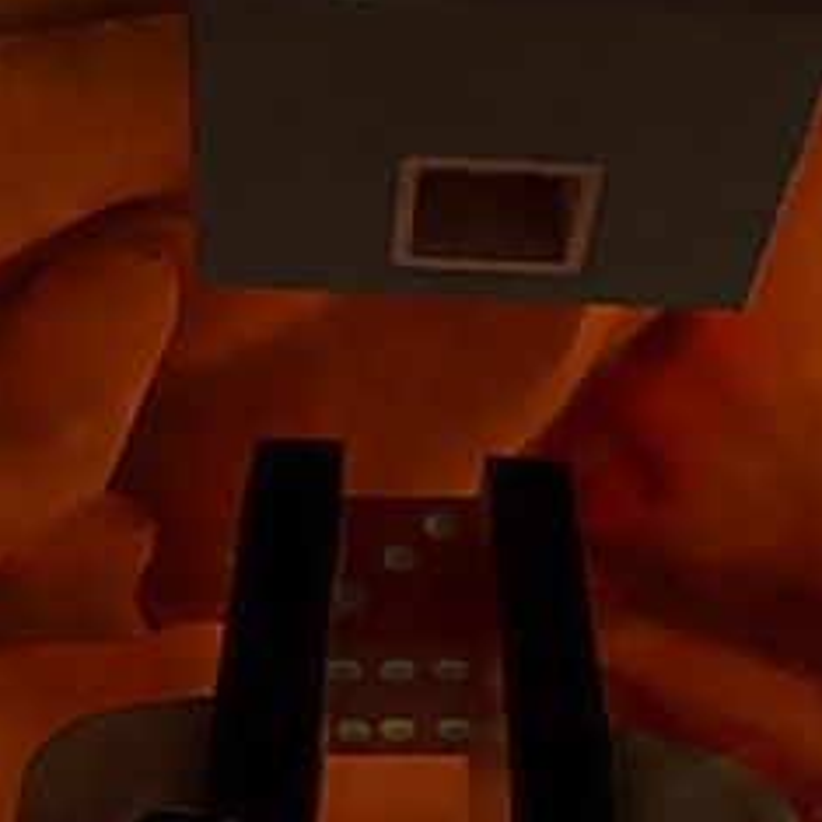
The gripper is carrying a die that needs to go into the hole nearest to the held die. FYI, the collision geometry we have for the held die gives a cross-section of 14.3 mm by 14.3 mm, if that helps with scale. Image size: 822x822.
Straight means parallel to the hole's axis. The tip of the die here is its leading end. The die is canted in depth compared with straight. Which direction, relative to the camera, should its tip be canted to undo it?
Toward the camera

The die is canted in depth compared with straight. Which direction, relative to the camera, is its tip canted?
Away from the camera

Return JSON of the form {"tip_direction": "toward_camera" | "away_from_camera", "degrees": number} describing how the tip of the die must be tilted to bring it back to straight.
{"tip_direction": "toward_camera", "degrees": 15}

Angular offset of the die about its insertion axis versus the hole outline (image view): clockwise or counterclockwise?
counterclockwise

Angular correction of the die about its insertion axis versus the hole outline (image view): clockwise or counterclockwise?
clockwise

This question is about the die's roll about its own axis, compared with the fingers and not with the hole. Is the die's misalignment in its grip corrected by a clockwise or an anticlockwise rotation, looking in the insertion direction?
Clockwise

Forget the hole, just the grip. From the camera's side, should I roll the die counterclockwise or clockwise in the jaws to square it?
clockwise

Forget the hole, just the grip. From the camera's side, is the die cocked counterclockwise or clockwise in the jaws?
counterclockwise

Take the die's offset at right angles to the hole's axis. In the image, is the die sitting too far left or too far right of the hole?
Left

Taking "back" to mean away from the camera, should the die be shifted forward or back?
back
